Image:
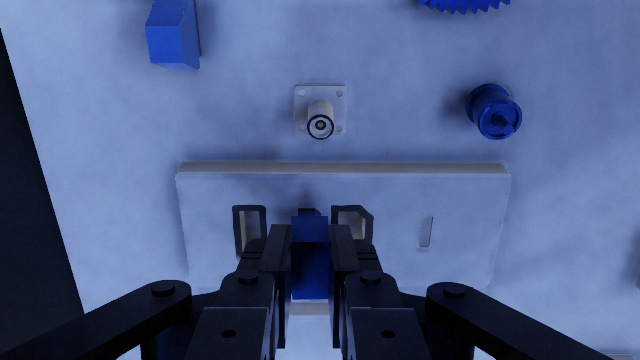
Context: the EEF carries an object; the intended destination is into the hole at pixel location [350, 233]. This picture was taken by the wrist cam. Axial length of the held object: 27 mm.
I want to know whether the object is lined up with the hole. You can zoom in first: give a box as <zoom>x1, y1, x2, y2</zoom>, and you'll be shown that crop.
<zoom>240, 150, 420, 330</zoom>
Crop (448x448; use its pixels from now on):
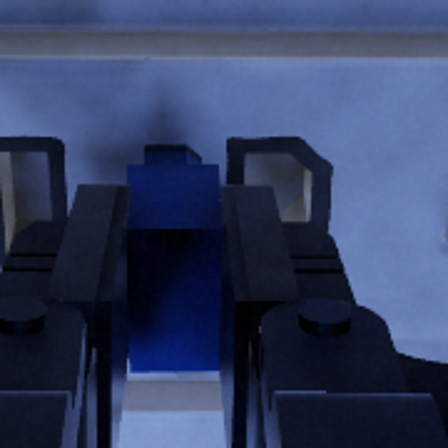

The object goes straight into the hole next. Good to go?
No. Swing the object's tail end 4.6° away from the camera, pivoting on its leading end. Shift the object 14.8 mm right and 4.6 mm away from the camera. Then guide it straight in.
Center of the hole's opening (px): (276, 207)
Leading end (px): (173, 196)
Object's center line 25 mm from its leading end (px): (173, 294)
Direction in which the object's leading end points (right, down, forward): [-0.02, -0.40, 0.92]
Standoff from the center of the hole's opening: 3.2 mm
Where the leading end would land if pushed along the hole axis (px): (174, 184)
